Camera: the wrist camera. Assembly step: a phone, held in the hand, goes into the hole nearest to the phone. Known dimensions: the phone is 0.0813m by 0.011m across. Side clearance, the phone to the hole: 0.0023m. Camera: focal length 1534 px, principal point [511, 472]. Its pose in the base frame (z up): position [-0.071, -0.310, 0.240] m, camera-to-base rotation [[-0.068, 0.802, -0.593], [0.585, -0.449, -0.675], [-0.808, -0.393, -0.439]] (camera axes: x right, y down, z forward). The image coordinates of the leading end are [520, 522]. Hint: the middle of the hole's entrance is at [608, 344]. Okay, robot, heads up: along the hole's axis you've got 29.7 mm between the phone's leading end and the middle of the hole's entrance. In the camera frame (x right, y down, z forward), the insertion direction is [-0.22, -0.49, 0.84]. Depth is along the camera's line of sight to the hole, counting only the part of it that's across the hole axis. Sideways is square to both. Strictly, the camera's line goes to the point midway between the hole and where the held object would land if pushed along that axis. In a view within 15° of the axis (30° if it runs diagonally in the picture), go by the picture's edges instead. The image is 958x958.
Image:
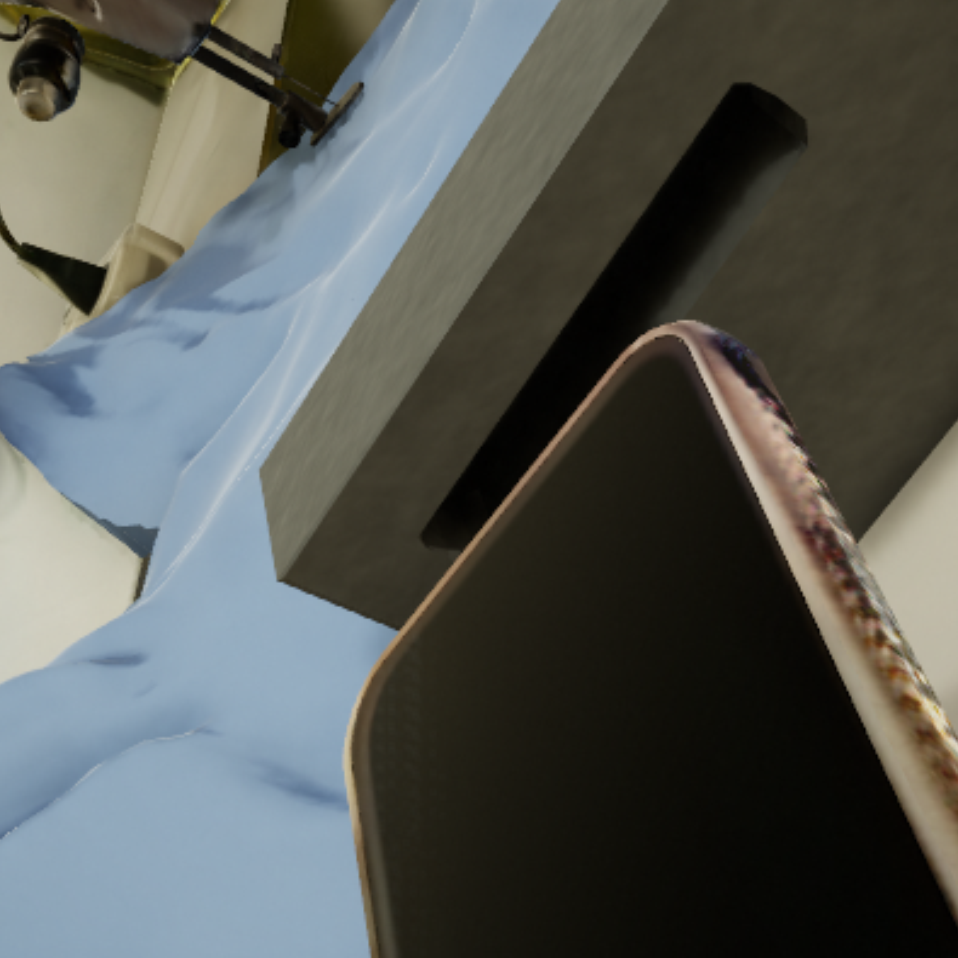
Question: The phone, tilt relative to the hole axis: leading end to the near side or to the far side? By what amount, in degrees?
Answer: near side, 4°

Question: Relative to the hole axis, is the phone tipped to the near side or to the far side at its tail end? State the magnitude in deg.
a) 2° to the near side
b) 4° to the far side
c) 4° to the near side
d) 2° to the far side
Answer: b

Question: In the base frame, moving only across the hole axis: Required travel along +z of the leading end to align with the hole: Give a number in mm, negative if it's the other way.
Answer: -11.0

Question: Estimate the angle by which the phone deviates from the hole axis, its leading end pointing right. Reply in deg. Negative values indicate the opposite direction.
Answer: 5

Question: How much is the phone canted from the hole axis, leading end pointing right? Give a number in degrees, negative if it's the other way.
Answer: 5

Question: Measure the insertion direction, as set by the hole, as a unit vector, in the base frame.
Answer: [-0.88, -0.47, 0.00]

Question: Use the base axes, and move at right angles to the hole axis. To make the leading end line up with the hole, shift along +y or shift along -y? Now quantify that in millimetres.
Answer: +y, 17.6 mm

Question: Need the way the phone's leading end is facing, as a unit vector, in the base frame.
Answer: [-0.93, -0.37, 0.02]

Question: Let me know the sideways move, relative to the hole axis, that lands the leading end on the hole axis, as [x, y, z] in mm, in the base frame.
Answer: [-9.5, 17.6, -11.0]
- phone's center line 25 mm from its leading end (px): [557, 648]
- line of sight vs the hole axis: 30°
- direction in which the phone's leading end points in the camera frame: [-0.17, -0.59, 0.79]
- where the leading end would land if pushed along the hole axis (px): [476, 419]
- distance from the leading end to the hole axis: 22.8 mm
